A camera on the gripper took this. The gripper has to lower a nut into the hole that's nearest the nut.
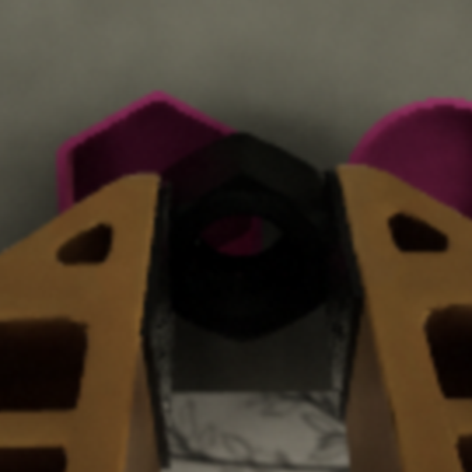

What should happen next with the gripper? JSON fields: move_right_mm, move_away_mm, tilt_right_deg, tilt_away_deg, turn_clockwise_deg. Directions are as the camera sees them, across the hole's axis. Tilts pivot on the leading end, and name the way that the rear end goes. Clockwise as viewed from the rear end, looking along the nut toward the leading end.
{"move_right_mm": -8.9, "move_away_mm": 0.4, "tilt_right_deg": 0, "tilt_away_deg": -11, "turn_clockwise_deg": 0}
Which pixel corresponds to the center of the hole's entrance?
(159, 201)
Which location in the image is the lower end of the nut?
(239, 209)
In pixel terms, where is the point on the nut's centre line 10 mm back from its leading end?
(242, 262)
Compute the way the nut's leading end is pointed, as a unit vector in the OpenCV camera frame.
[0.01, -0.30, 0.95]
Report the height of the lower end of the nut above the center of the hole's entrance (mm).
3.3 mm
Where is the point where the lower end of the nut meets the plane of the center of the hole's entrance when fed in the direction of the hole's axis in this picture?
(238, 199)
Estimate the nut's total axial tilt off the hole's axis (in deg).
11.0°
